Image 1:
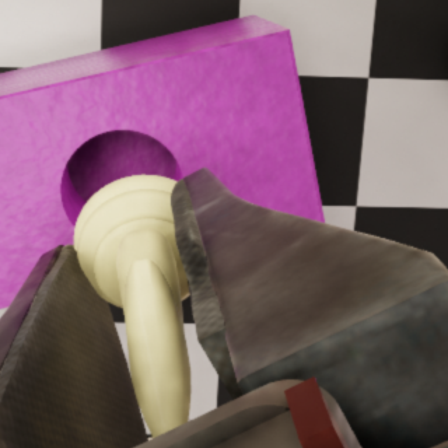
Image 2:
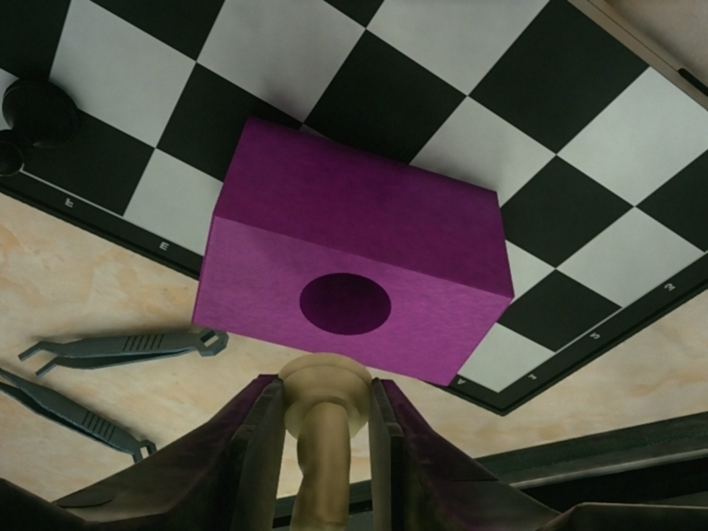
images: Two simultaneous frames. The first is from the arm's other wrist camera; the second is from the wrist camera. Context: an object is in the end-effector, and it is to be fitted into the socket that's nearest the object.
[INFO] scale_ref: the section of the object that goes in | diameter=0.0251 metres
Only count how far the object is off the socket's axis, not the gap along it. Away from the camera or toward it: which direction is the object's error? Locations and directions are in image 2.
Toward the camera.

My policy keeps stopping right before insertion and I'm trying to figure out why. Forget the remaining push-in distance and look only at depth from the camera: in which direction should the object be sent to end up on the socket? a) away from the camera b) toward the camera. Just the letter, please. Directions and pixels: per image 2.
a

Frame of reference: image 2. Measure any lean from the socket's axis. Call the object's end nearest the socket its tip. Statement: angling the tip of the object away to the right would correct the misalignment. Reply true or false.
true

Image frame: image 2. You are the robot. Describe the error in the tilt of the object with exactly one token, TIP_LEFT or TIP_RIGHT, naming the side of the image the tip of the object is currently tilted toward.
TIP_LEFT

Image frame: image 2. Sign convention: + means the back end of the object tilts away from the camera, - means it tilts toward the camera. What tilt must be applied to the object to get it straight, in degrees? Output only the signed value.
+10

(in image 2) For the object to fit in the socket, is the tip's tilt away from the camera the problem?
Yes

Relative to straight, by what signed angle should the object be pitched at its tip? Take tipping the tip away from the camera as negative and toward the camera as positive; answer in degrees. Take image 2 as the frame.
+10°

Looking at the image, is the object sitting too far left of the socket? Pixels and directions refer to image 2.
Yes

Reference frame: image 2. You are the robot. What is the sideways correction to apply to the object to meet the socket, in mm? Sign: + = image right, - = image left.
+3.0 mm
